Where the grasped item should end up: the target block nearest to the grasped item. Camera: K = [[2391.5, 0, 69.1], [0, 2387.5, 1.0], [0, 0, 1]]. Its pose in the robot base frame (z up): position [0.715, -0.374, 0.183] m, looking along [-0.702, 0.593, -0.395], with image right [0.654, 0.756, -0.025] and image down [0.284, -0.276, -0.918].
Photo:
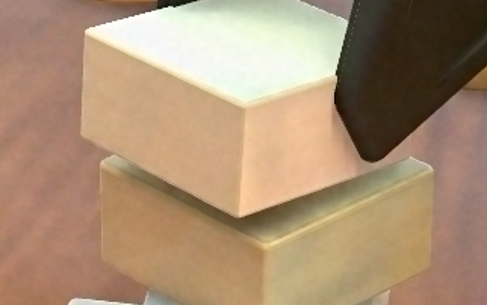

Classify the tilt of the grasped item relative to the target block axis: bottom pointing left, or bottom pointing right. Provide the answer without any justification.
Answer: Left
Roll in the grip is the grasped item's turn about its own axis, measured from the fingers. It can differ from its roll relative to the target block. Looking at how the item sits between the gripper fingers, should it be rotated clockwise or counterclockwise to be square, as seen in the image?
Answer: Counterclockwise
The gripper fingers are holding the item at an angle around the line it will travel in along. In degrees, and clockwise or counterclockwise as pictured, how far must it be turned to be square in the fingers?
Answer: 2 degrees, counterclockwise
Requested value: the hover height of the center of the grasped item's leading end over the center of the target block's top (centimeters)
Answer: 0.35
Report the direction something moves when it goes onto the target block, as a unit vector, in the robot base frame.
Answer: [0.00, 0.00, -1.00]
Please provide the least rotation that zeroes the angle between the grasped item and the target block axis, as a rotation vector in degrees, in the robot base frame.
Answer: [4, 0, 0]
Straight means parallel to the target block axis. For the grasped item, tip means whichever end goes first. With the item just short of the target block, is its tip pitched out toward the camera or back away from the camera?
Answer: Out toward the camera
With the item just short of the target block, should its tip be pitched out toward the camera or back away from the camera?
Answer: Back away from the camera
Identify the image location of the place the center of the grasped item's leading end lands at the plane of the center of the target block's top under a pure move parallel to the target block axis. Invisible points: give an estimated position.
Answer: (244, 173)
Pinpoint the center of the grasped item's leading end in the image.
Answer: (244, 148)
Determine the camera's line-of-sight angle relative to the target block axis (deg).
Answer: 63
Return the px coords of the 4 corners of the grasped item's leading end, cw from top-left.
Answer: (77, 137), (250, 85), (412, 159), (237, 220)
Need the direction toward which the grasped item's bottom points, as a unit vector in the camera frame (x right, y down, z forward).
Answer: [-0.03, 0.94, 0.35]
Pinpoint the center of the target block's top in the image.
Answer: (266, 163)
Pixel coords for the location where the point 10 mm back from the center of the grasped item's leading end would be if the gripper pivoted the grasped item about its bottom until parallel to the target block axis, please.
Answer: (244, 75)
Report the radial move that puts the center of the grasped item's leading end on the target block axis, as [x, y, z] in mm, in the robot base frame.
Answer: [-0.1, 4.0, 0.0]
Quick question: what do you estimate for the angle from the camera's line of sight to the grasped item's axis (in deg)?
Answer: 66
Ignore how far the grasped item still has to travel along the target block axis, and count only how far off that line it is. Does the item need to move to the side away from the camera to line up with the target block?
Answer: Yes
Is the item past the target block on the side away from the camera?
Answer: No
